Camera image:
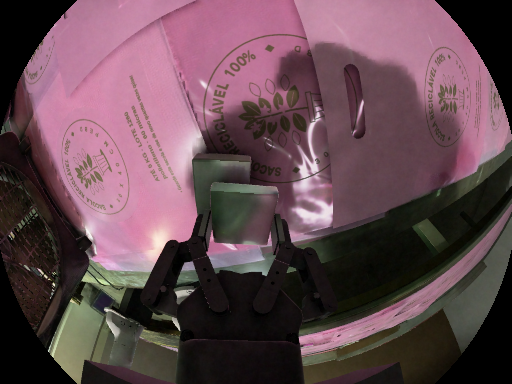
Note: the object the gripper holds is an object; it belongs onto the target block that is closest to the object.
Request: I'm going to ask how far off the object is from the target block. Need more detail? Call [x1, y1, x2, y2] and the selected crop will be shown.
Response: [170, 130, 330, 290]
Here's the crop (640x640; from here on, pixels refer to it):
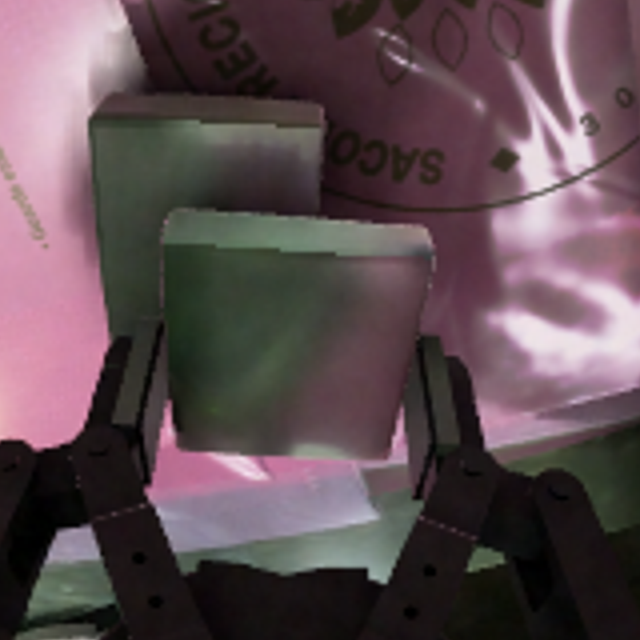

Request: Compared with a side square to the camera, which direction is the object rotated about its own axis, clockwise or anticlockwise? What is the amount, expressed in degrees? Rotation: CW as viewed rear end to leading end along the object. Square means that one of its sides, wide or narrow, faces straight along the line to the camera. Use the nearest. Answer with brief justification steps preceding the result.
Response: Across its leading end, its midline runs from (173, 324) to (405, 337)
Square to the camera, that would run from (174, 326) to (406, 335)
So it's rolled about 2° clockwise
=> 2 deg clockwise

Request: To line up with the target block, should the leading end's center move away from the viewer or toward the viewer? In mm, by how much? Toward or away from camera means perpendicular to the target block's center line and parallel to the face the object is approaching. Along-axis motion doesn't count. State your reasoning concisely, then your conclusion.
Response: Leading end at (290, 331), target block at (203, 269)
Gap along the axis ≈ 5.7 mm
Pushed straight on, it lands at (291, 318)
Its miss has a component of 34.4 px away from the viewer
Scale that way ≈ 3.17 px/mm
Offset = 34.4 / 3.17 = 10.9 mm
=> 10.9 mm toward

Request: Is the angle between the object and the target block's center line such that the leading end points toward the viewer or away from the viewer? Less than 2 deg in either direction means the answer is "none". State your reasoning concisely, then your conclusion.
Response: If it were straight, the object would be seen about 38° from end-on
It's seen about 42° from end-on
Its rear end leans 42 - 38 = 4° away from the viewer, so its leading end points toward the viewer
=> toward

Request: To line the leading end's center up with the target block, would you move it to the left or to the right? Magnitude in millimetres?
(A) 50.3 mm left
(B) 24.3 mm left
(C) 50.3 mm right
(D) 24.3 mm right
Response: B

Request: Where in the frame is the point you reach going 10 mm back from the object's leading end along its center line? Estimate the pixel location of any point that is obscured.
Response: (289, 359)

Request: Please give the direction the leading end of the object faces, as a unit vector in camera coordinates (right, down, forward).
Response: [-0.03, -0.58, 0.81]

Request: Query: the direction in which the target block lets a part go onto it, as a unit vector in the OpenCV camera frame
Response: [-0.02, -0.52, 0.85]

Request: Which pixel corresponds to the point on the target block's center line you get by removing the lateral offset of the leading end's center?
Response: (199, 282)
